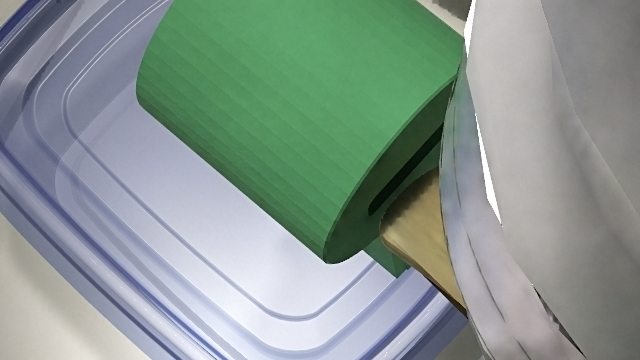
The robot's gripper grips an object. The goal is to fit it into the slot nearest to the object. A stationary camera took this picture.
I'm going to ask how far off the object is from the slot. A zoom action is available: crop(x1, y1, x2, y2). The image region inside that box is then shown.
crop(270, 70, 510, 310)
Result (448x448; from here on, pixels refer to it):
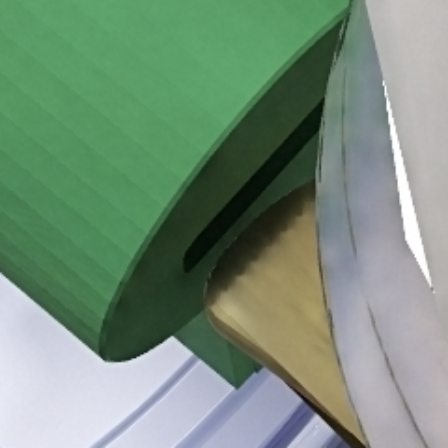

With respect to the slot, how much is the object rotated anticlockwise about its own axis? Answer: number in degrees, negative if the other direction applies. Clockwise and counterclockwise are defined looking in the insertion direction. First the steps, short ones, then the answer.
Across its leading end, its midline runs from [205, 267] to [313, 174]
Matched to the slot, that would run from [205, 267] to [313, 174]
So it's rolled about 0°
=> 0

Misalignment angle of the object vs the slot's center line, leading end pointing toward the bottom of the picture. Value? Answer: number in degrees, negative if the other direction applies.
-5

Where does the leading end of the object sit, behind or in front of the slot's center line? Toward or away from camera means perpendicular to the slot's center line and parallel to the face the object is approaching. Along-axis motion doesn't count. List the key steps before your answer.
Leading end at [259, 220], slot at [264, 176]
Gap along the axis ≈ 2.3 mm
Pushed straight in, it lands at [245, 209]
Its miss has a component of 6.5 px away from the viewer
Scale that way ≈ 1.68 px/mm
Offset = 6.5 / 1.68 = 3.9 mm
=> Behind

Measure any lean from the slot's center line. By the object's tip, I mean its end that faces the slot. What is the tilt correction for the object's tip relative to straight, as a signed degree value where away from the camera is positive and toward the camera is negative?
-8°

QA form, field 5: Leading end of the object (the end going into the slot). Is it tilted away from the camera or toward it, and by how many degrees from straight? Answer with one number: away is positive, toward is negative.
8°
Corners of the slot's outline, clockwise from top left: [345, 73], [344, 102], [184, 277], [182, 252]
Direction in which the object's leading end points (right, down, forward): [-0.64, -0.66, 0.38]
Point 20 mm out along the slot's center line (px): [388, 277]
